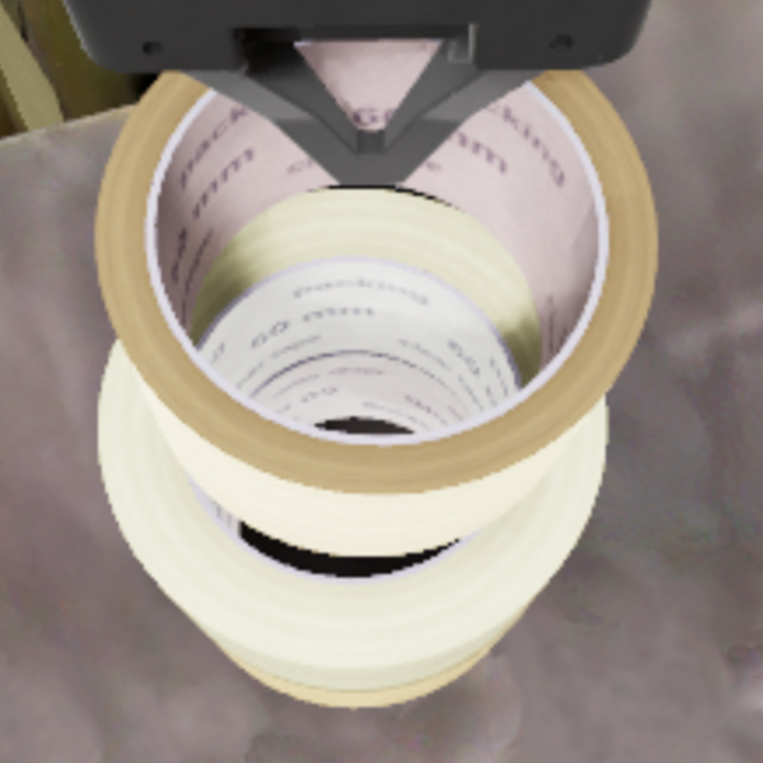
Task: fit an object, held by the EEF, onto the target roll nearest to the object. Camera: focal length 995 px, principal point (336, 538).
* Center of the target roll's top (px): (350, 413)
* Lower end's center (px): (366, 339)
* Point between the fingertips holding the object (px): (372, 139)
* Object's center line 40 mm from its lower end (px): (375, 243)
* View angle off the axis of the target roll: 21°
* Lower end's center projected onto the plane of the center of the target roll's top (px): (366, 354)
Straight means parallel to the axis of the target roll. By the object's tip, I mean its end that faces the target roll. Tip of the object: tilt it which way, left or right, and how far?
2° to the right
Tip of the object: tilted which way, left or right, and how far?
2° to the left
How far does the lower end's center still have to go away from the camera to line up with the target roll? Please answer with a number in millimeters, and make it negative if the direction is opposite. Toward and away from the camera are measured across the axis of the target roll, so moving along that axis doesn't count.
-13.9
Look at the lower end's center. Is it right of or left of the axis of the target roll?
Right
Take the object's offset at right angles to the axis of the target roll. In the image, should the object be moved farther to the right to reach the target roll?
No
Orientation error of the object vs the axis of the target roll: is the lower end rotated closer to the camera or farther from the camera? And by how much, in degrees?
Farther, 1°
